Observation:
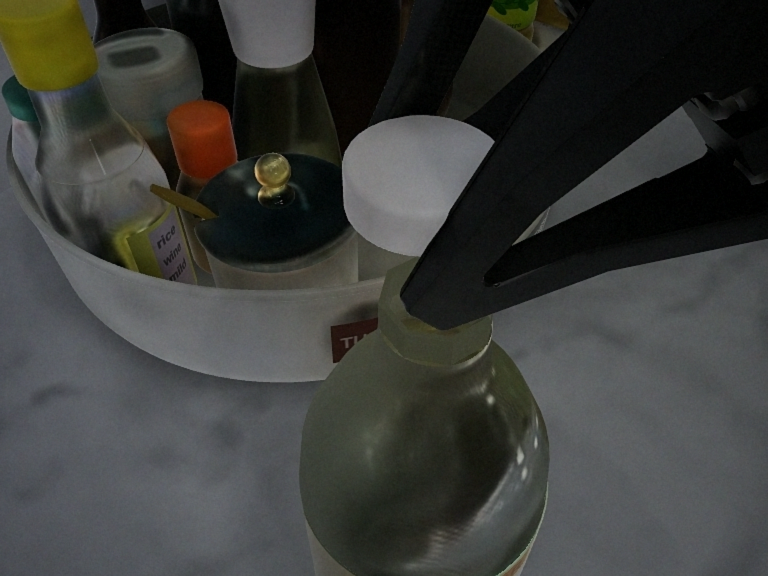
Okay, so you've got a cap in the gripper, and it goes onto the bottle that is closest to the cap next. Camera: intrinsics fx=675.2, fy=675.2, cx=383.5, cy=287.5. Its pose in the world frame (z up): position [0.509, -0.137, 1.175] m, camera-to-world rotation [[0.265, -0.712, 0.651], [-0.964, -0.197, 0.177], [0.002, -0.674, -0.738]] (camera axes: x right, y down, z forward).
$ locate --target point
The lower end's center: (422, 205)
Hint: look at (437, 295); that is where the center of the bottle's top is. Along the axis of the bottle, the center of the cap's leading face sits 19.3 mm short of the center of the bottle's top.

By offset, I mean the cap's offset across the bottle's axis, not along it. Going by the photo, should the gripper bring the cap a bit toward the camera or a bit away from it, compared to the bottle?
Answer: A bit toward the camera, 6.6 mm.
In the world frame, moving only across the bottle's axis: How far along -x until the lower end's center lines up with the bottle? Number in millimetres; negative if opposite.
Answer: 5.7
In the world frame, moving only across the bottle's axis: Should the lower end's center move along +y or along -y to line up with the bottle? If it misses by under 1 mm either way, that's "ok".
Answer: -y
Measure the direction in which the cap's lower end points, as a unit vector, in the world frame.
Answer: [0.00, 0.01, -1.00]
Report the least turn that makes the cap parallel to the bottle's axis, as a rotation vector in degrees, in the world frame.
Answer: [0, 0, 0]
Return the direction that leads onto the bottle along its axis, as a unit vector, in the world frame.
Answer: [0.00, 0.00, -1.00]
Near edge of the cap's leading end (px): (417, 260)
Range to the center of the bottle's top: 14.6 cm
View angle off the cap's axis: 49°
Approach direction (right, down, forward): [0.00, 0.67, 0.74]
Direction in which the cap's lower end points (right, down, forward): [-0.01, 0.67, 0.74]
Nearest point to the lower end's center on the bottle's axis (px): (443, 229)
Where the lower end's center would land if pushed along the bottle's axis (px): (418, 271)
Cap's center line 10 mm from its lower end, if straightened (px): (424, 165)
